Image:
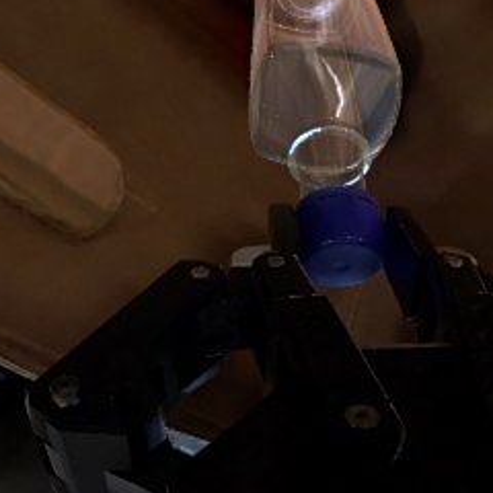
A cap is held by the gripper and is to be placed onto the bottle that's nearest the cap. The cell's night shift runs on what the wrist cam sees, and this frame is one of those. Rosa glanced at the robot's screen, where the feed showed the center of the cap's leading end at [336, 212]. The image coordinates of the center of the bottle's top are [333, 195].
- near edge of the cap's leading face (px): [333, 184]
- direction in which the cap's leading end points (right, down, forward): [0.04, -0.77, 0.64]
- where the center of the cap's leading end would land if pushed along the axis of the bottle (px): [334, 195]
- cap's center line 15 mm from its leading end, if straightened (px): [339, 247]
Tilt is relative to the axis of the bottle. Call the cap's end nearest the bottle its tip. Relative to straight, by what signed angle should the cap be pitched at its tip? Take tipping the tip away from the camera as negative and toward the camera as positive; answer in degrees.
-4°
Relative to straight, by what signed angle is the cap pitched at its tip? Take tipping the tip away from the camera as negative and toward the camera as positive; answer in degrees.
+4°
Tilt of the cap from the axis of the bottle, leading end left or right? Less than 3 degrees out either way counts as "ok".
ok
